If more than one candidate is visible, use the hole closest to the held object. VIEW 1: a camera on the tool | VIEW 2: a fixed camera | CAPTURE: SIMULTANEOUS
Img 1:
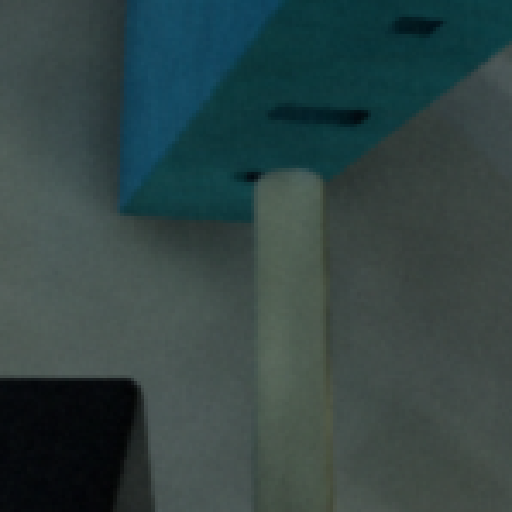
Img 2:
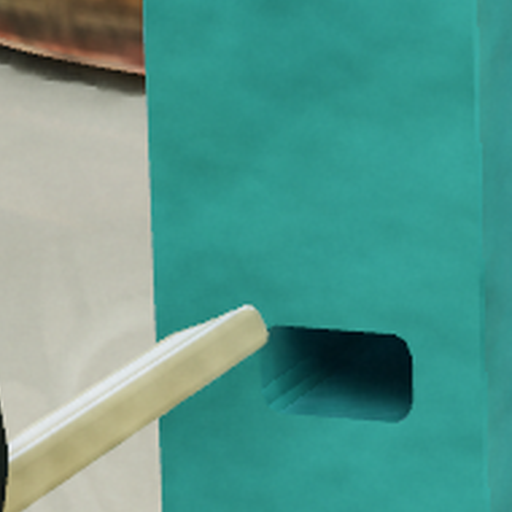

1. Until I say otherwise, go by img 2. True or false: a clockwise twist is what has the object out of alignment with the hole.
False

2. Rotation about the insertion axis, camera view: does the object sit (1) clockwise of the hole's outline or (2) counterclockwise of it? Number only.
2

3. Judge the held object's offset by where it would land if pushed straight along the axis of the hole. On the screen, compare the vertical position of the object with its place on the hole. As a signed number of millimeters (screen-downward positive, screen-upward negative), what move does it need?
+5.3 mm

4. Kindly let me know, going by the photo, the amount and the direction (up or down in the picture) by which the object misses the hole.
Up, 5.3 mm

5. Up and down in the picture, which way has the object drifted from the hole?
Up

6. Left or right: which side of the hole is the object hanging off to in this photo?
left

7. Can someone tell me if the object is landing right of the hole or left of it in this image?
It's landing left of it.

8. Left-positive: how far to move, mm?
-5.8 mm
